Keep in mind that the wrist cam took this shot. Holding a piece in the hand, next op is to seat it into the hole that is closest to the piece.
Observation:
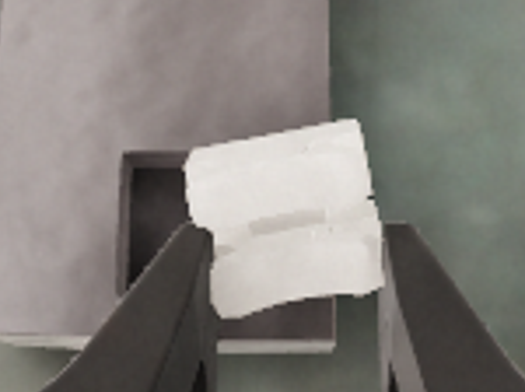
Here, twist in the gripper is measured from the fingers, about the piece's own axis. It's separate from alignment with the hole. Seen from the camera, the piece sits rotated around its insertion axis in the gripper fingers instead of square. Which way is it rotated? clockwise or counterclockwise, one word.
counterclockwise

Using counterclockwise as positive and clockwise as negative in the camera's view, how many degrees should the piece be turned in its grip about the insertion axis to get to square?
-11°

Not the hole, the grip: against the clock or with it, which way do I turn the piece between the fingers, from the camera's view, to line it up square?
with

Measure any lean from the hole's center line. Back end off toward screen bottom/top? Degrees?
Toward screen bottom, 27°

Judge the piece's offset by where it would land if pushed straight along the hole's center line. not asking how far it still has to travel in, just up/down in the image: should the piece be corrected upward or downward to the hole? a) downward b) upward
a

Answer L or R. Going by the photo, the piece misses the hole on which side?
R

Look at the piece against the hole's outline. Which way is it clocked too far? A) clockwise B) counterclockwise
B

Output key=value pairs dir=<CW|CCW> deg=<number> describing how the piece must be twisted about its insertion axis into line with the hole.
dir=CW deg=11
